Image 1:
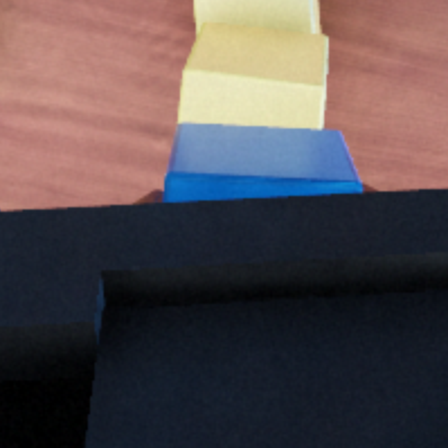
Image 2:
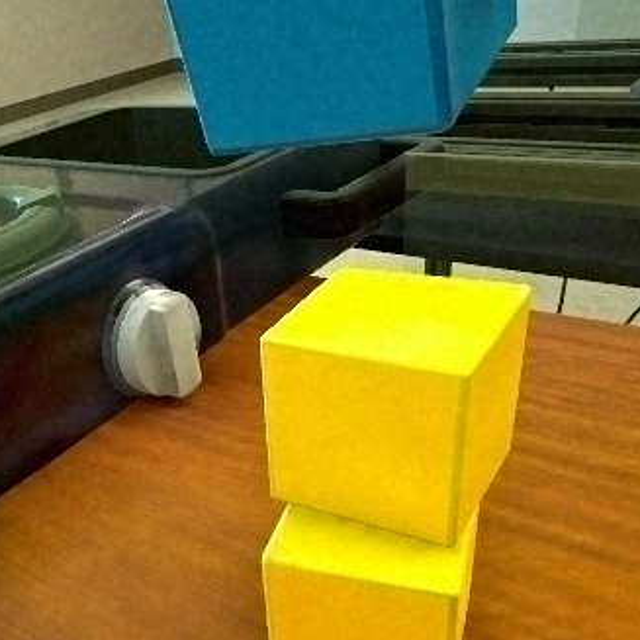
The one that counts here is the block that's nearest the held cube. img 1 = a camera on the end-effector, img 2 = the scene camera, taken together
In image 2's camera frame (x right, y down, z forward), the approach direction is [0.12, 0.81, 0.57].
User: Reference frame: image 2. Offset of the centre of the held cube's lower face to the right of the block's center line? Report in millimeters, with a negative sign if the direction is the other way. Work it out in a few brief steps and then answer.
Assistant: Leading end at [363, 93], block at [396, 310]
Gap along the axis ≈ 29.2 mm
Pushed straight on, it lands at [363, 316]
Its miss has a component of 32.8 px to the left
Scale that way ≈ 7.13 px/mm
Offset = 32.8 / 7.13 = 4.6 mm
So: -4.6

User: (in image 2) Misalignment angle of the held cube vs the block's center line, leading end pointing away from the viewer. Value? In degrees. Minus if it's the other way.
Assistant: +9

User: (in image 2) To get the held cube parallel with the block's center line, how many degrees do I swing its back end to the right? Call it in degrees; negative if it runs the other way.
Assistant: +9

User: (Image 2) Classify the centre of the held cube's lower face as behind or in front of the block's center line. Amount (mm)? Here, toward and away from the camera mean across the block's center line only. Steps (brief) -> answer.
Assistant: Image 2: leading end at [363, 93], block at [396, 310]
Image 1: leading end at [254, 211], block at [247, 145]
Let g be the gap along the axis, d the offset away from image 2's camera, and s the offset to the right in image 2
s ≈ -4.6 mm
In image 2 it looks 25.9 mm out along the axis: 0.91 g + 0.41 d + 0.01 s = 25.9
In image 1 it looks 9.9 mm out along the axis: 0.45 g + 0.8 d + 0.4 s = 9.9
Solving: g = 29.3 mm, d = -1.8 mm
So: 1.8 mm in front

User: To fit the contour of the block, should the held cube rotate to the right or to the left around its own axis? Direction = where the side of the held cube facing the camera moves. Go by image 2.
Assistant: left

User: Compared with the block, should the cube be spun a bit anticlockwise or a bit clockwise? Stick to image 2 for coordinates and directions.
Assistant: clockwise

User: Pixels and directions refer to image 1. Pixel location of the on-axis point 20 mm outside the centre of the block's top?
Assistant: [237, 198]

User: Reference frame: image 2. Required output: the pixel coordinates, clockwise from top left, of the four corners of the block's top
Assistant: [253, 338], [340, 264], [534, 283], [474, 373]

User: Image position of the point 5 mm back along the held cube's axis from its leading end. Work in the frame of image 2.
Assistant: [355, 49]

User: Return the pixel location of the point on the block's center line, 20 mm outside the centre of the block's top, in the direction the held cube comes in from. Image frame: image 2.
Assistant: [399, 165]

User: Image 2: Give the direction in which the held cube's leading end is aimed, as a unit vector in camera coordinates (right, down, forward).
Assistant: [0.30, 0.70, 0.65]

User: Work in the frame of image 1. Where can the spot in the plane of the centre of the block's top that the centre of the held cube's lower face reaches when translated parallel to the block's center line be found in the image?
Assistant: [266, 131]

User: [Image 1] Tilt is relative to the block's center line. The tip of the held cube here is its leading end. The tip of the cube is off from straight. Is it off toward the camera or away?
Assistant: away

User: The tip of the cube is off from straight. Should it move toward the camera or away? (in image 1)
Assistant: toward
